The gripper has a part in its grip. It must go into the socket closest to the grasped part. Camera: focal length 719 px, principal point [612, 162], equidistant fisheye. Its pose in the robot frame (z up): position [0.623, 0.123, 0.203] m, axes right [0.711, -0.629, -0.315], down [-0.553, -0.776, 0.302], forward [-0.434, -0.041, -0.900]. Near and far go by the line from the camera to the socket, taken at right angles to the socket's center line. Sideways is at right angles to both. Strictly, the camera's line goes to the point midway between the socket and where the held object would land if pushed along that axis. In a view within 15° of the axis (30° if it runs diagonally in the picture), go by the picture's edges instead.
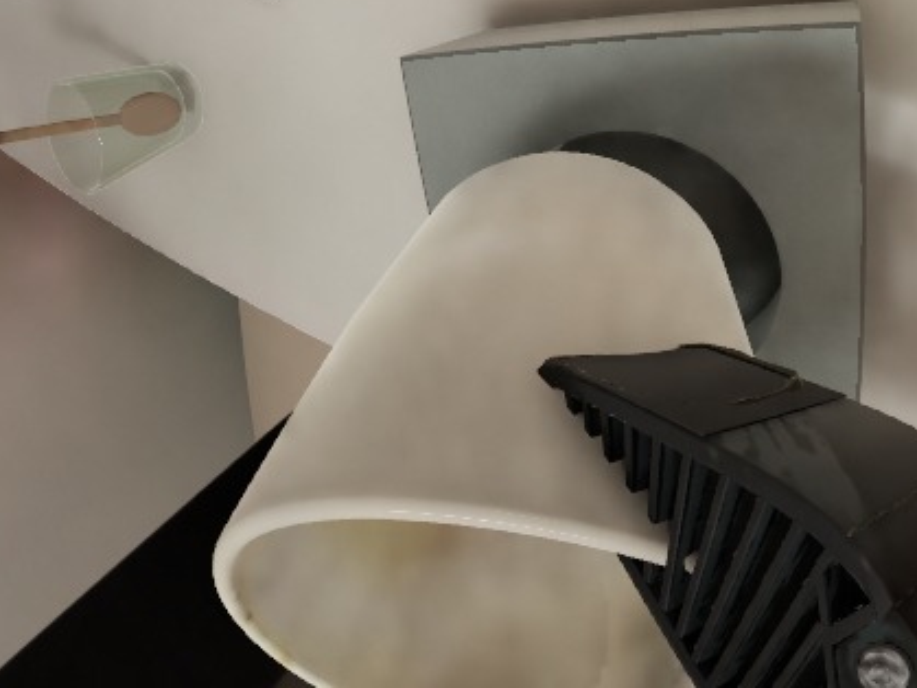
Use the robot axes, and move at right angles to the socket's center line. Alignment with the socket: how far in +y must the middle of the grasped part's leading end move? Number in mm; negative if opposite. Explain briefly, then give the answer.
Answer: Move right ≈ 10.9 mm, along [0.28, -0.96, 0.00]
Move away from the camera ≈ 2.6 mm, along [-0.96, -0.28, 0.00]
y: 10.9 × -0.96 + 2.6 × -0.28 = -11.2 mm
So: -11.2
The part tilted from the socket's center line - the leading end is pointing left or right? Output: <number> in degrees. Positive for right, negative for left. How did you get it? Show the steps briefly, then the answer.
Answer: Leading end at [570, 280]
50 mm back along its center line: [541, 455]
If it were straight, that would be at [461, 411]
The difference has a component of 89.9 px right
At about 5.99 px/mm, that's 89.9 / 5.99 = 15.0 mm
Its rear end leans asin(15.0 / 50) = 17° that way, so its leading end points left
So: -17
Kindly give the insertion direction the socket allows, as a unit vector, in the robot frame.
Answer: [0.00, 0.00, -1.00]
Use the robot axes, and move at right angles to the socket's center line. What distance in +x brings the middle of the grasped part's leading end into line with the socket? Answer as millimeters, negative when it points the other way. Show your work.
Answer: Move right ≈ 10.9 mm, along [0.28, -0.96, 0.00]
Move away from the camera ≈ 2.6 mm, along [-0.96, -0.28, 0.00]
x: 10.9 × 0.28 + 2.6 × -0.96 = 0.6 mm
So: 0.6
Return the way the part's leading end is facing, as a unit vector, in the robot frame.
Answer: [-0.10, 0.28, -0.95]
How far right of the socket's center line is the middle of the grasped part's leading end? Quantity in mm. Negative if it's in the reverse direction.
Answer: -10.9
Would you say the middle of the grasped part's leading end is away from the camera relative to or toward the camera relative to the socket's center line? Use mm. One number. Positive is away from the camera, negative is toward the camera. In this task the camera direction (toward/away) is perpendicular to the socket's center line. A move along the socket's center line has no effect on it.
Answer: -2.6
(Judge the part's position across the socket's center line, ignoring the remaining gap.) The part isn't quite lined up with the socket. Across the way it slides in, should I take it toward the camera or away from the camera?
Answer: away
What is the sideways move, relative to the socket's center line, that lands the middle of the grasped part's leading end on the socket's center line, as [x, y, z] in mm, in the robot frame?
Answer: [0.6, -11.2, 0.0]
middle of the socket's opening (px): [633, 274]
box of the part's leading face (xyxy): [429, 149, 716, 384]
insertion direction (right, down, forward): [0.31, -0.30, 0.90]
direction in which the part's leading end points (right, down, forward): [0.05, -0.46, 0.89]
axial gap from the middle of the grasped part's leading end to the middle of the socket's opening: 22.2 mm
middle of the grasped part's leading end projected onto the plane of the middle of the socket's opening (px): [603, 240]
